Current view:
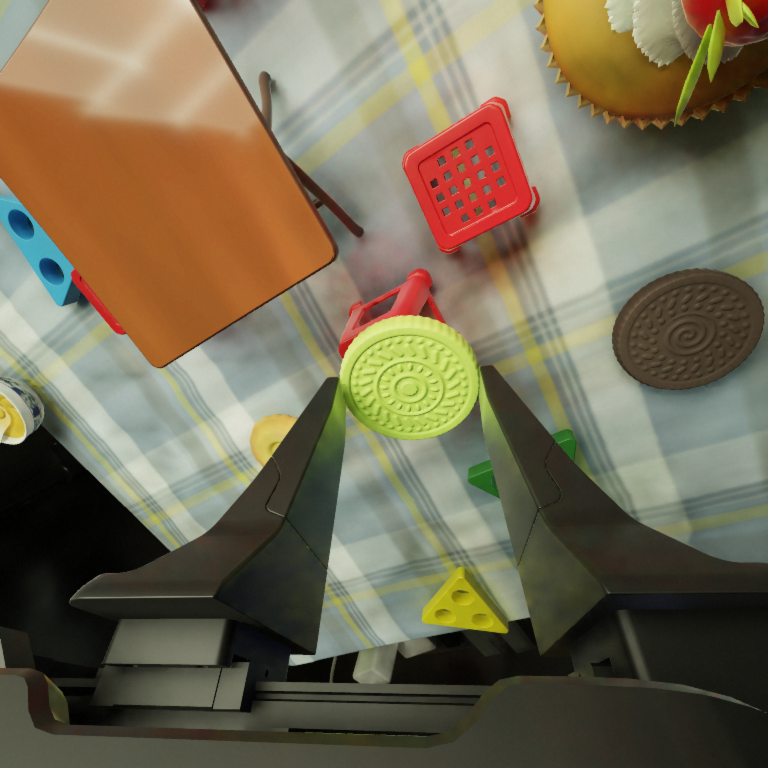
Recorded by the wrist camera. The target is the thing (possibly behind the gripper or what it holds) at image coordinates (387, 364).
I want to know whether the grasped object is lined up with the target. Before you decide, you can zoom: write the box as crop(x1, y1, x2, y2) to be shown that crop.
crop(320, 280, 560, 520)
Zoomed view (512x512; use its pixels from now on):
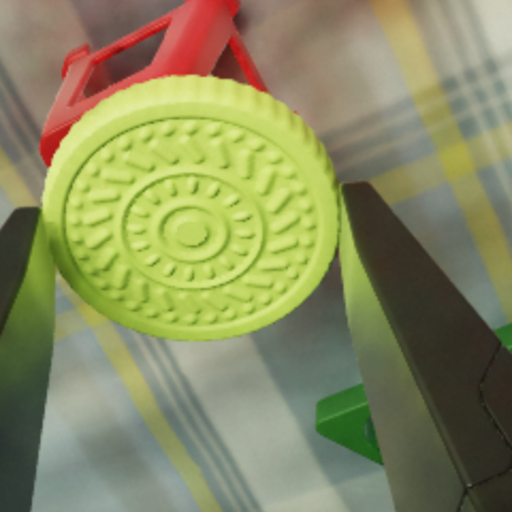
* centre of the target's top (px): (143, 179)
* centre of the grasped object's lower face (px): (191, 204)
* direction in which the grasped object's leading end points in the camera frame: [0.06, -0.58, 0.82]
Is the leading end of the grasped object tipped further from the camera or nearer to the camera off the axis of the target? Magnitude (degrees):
5° nearer
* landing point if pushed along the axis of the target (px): (198, 185)
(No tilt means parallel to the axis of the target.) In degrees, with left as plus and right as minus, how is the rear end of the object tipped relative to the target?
-11°
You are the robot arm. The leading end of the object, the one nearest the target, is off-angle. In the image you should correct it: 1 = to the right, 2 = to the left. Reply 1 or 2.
1
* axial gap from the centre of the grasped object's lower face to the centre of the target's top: 7.5 mm
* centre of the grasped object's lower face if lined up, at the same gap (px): (134, 198)
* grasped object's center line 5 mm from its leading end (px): (191, 223)
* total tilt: 12°
